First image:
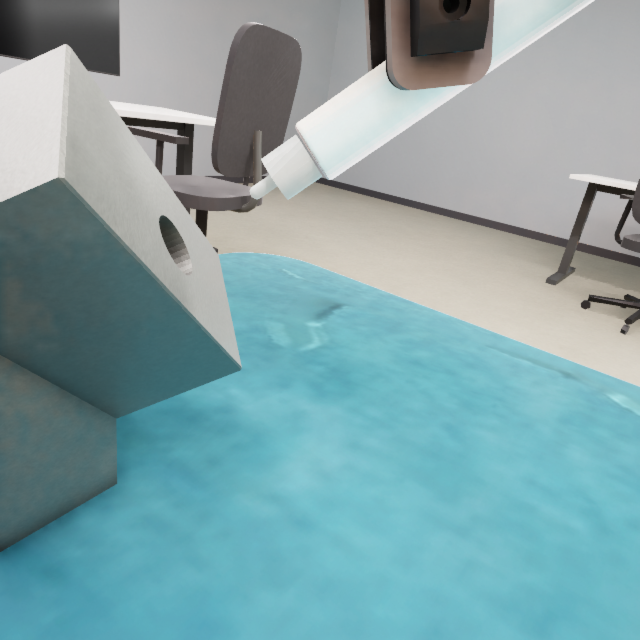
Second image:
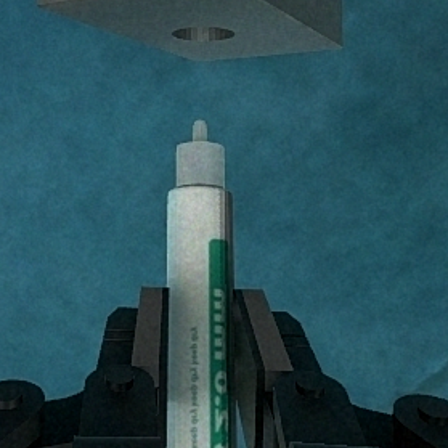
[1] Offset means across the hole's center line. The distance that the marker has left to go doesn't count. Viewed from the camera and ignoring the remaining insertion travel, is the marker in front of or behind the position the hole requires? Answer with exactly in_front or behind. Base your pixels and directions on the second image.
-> in_front
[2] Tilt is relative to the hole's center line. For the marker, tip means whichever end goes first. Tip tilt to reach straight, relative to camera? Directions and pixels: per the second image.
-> 12° toward the camera.
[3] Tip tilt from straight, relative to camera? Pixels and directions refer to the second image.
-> 12° away from the camera.
